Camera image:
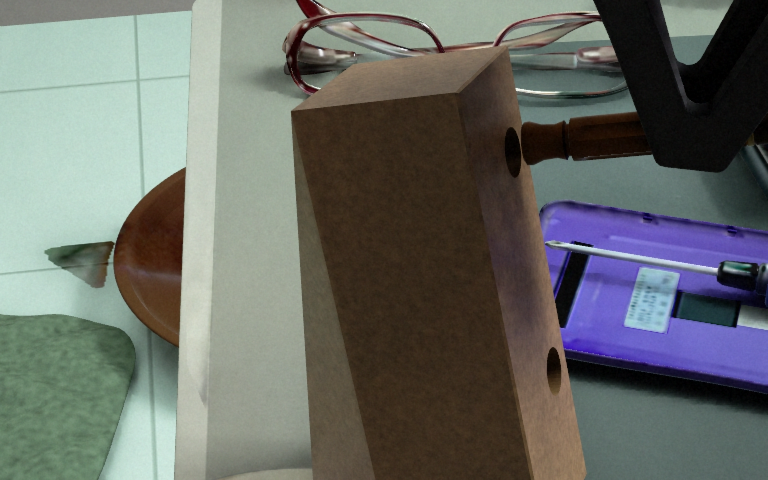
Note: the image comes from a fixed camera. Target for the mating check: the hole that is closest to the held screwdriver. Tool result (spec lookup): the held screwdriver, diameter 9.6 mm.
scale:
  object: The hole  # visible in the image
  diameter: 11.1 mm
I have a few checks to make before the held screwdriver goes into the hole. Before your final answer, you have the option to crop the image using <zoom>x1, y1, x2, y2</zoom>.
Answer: <zoom>440, 60, 660, 280</zoom>
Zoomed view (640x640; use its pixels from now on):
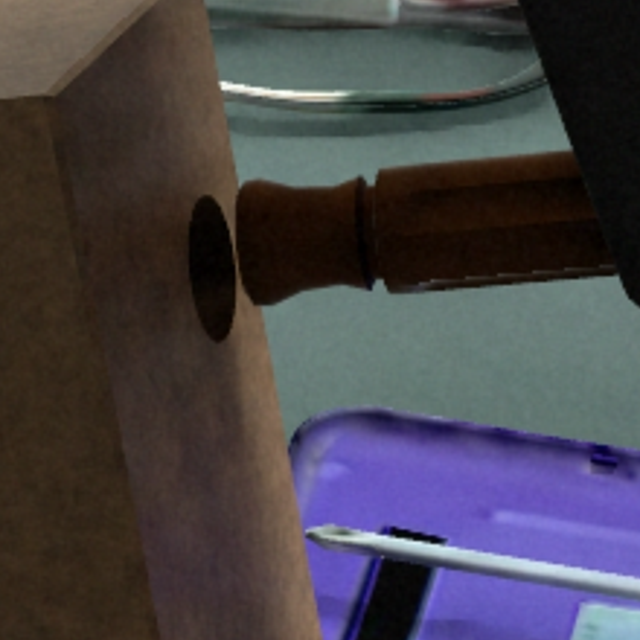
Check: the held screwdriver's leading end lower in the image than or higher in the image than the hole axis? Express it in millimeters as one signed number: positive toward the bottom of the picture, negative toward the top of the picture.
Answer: -1.6
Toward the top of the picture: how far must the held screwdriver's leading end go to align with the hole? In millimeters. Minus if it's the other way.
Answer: -1.6
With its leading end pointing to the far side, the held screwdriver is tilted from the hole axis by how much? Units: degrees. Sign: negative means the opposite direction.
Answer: -7
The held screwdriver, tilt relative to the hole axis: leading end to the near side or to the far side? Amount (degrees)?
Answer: Near side, 7°
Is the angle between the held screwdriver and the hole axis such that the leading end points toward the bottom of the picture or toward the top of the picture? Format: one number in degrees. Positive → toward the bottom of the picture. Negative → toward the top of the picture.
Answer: 0
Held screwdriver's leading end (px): (246, 244)
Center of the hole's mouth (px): (212, 268)
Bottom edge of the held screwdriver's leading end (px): (251, 308)
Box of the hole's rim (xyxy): [188, 195, 236, 342]
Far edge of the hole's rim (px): (235, 266)
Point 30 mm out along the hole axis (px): (606, 230)
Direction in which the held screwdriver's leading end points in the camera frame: [-0.96, 0.07, 0.27]
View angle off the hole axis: 72°
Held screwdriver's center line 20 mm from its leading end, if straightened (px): (507, 218)
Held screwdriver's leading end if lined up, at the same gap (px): (247, 265)
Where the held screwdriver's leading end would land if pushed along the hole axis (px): (211, 247)
